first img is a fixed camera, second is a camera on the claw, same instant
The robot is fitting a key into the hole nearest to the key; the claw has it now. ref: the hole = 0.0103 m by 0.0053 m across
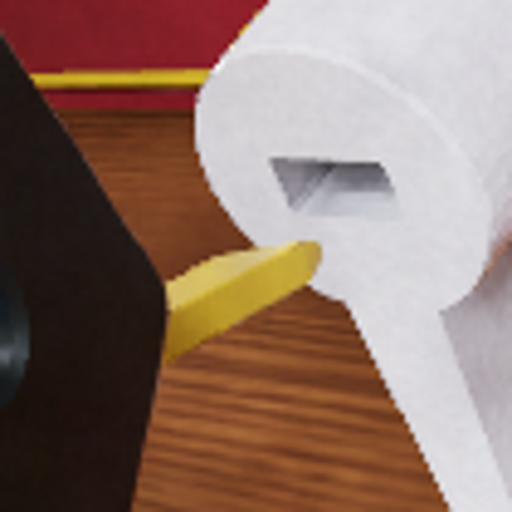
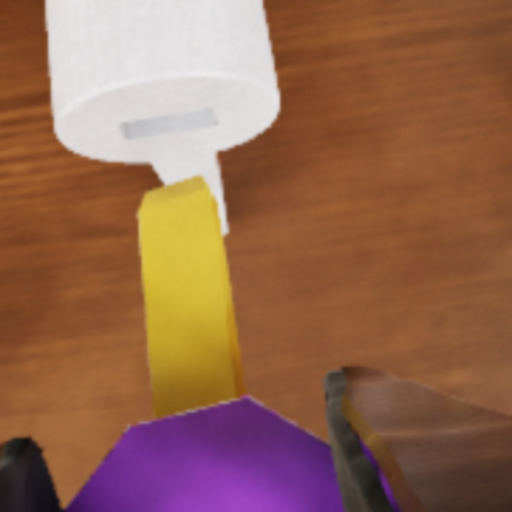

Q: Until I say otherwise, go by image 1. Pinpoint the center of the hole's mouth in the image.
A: (336, 189)
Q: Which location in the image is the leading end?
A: (288, 255)
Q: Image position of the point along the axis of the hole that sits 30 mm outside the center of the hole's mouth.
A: (103, 486)
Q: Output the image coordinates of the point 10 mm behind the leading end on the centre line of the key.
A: (201, 303)
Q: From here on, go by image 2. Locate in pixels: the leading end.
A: (175, 185)
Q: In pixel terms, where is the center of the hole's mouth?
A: (168, 124)
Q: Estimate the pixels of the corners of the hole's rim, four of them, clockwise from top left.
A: (116, 123), (213, 108), (217, 125), (125, 140)
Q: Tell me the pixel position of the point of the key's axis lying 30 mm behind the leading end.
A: (204, 451)
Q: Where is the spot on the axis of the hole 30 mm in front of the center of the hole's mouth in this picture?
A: (200, 407)
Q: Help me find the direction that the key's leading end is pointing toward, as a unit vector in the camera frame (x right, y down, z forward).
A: [-0.05, -0.73, 0.68]
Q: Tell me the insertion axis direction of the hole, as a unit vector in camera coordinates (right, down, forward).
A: [-0.09, -0.93, 0.35]
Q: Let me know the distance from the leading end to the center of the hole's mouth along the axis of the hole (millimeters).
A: 7 mm
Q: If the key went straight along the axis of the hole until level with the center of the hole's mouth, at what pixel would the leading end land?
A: (168, 125)
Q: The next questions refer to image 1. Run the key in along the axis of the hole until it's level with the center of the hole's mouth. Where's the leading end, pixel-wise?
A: (337, 192)
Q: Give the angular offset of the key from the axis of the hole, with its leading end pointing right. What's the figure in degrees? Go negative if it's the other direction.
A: 15
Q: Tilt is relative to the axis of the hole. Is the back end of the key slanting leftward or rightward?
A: It slants leftward.
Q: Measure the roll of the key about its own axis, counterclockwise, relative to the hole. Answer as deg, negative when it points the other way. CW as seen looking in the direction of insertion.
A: 12
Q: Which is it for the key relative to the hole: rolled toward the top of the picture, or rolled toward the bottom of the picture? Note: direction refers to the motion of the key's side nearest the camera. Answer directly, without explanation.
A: Up
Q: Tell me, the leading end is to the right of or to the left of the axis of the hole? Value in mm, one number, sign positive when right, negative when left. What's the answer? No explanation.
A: 0
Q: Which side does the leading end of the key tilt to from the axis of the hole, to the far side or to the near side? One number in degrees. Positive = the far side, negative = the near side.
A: 17
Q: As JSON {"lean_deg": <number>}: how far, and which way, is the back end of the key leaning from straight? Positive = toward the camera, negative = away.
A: {"lean_deg": 17}
